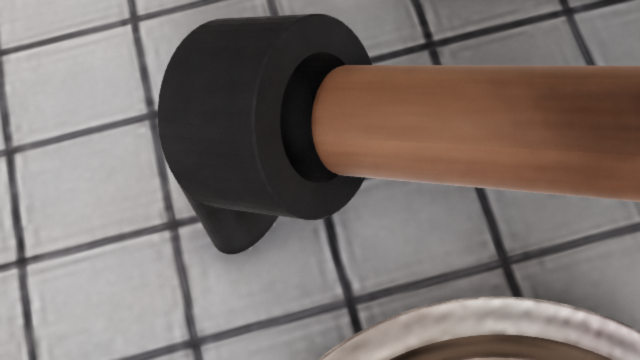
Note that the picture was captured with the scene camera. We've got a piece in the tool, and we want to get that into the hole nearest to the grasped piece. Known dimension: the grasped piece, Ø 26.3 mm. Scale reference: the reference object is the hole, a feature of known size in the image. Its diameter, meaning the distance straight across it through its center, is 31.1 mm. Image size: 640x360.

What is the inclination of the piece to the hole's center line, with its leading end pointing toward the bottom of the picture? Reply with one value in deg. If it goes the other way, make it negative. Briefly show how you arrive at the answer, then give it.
Leading end at x=339, y=120
50 mm back along its center line: x=540, y=129
If it were straight, that would be at x=535, y=129
The difference has a component of 0.5 px toward the top of the picture
At about 4.86 px/mm, that's 0.5 / 4.86 = 0.1 mm
Its rear end leans asin(0.1 / 50) = 0° that way
So: 0
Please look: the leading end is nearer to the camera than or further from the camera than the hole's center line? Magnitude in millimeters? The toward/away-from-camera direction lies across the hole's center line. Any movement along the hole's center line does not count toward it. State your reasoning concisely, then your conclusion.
Leading end at x=339, y=120, hole at x=323, y=118
Gap along the axis ≈ 1.3 mm
Pushed straight in, it lands at x=334, y=120
Its miss has a component of 12.0 px further from the camera
Scale that way ≈ 2.54 px/mm
Offset = 12.0 / 2.54 = 4.7 mm
So: 4.7 mm further
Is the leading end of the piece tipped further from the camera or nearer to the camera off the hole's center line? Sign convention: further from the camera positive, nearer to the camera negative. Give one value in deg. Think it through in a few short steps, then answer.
Leading end at x=339, y=120
50 mm back along its center line: x=540, y=129
If it were straight, that would be at x=535, y=129
The difference has a component of 6.2 px further from the camera
At about 2.0 px/mm, that's 6.2 / 2.0 = 3.1 mm
Its rear end leans asin(3.1 / 50) = 4° that way, so its leading end points nearer to the camera
So: -4
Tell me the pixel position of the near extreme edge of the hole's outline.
x=280, y=116
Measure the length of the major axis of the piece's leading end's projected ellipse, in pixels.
108
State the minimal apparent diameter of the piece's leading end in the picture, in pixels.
59
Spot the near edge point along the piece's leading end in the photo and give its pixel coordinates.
x=308, y=118
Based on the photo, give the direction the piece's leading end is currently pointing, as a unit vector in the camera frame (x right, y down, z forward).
[-0.82, -0.08, 0.56]
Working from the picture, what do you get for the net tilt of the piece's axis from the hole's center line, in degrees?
4
